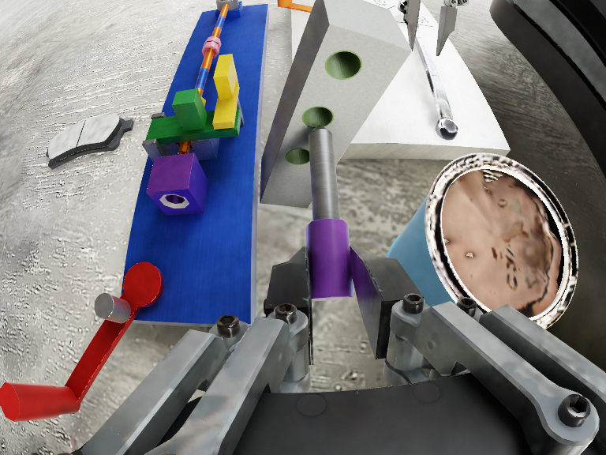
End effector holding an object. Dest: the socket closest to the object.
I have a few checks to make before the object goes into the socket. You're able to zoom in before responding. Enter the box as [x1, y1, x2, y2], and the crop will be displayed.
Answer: [260, 80, 390, 210]
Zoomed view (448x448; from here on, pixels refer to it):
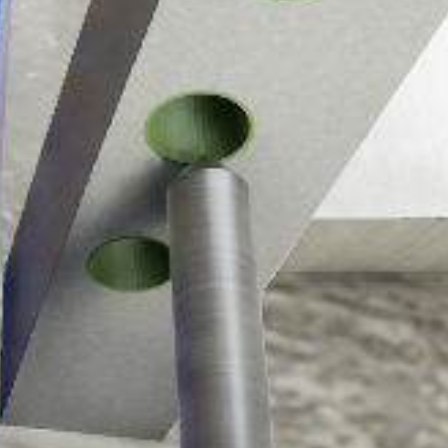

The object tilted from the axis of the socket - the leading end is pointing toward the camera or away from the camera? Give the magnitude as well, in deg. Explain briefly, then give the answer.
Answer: If it were straight, the object would be seen about 47° from end-on
It's seen about 53° from end-on
Its rear end leans 53 - 47 = 6° away from the camera, so its leading end points toward the camera
Answer: toward, 6°

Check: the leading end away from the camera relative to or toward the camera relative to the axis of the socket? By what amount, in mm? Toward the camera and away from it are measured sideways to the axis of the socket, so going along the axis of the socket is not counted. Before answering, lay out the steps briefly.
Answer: Leading end at [205, 158], socket at [199, 129]
Gap along the axis ≈ 0.4 mm
Pushed straight in, it lands at [204, 156]
Its miss has a component of 26.8 px away from the camera
Scale that way ≈ 4.66 px/mm
Offset = 26.8 / 4.66 = 5.8 mm
Answer: away, 5.8 mm

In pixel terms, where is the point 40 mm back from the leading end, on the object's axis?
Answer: [223, 404]

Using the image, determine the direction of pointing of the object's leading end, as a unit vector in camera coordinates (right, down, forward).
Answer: [-0.04, -0.95, 0.31]
